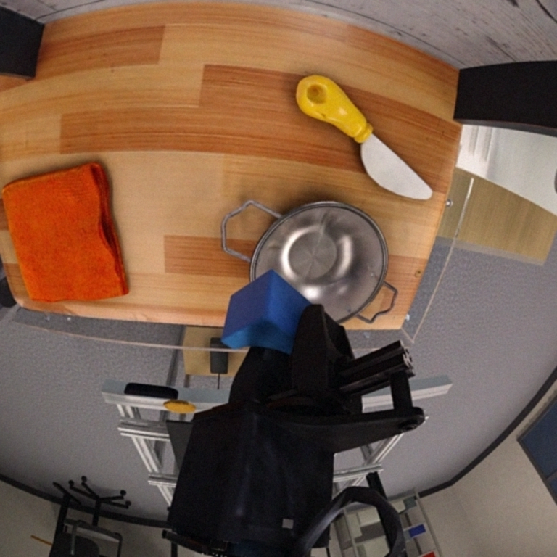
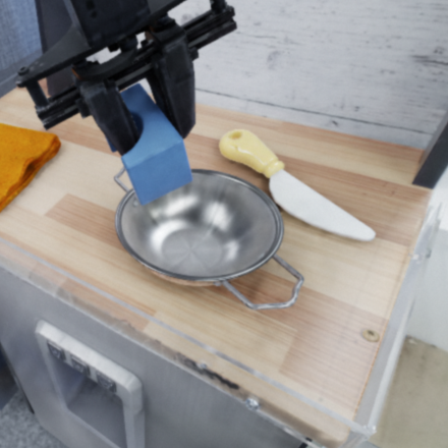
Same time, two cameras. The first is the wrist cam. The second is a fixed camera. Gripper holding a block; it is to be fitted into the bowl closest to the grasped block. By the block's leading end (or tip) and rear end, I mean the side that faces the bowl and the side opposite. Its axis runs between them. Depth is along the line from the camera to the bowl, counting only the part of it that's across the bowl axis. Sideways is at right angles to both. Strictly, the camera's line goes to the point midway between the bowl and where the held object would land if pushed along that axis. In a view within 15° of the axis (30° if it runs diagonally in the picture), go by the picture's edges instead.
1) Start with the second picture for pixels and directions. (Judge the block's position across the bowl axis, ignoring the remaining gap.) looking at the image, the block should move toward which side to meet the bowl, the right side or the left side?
the right side
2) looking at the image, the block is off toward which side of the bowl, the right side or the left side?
the left side
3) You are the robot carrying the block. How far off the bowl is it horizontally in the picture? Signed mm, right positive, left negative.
-29 mm
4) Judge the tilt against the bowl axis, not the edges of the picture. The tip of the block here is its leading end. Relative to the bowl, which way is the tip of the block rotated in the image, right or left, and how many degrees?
Right, 14 degrees
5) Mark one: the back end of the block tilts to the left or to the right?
left
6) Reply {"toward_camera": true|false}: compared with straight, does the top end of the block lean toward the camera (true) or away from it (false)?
{"toward_camera": true}
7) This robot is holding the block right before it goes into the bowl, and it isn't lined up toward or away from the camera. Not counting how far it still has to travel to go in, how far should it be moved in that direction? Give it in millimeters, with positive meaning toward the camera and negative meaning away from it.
+6 mm
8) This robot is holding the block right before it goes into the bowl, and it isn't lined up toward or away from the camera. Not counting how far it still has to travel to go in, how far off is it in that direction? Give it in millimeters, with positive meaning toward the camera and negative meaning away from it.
-6 mm
